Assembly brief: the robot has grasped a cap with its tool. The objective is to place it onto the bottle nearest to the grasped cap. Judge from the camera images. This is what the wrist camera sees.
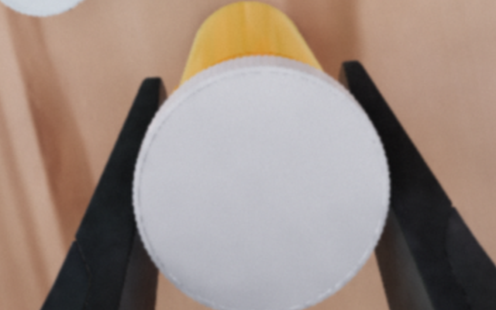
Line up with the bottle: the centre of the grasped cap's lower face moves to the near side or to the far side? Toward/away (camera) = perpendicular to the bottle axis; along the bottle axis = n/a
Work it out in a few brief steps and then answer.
Leading end at (260, 174), bottle at (258, 145)
Gap along the axis ≈ 15.4 mm
Pushed straight on, it lands at (256, 137)
Its miss has a component of 8.3 px to the near side
Scale that way ≈ 4.47 px/mm
Offset = 8.3 / 4.47 = 1.9 mm
Answer: Far side
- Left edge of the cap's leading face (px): (138, 191)
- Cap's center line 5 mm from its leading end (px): (262, 189)
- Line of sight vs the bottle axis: 26°
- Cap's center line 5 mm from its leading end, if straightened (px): (262, 189)
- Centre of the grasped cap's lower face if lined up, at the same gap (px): (263, 184)
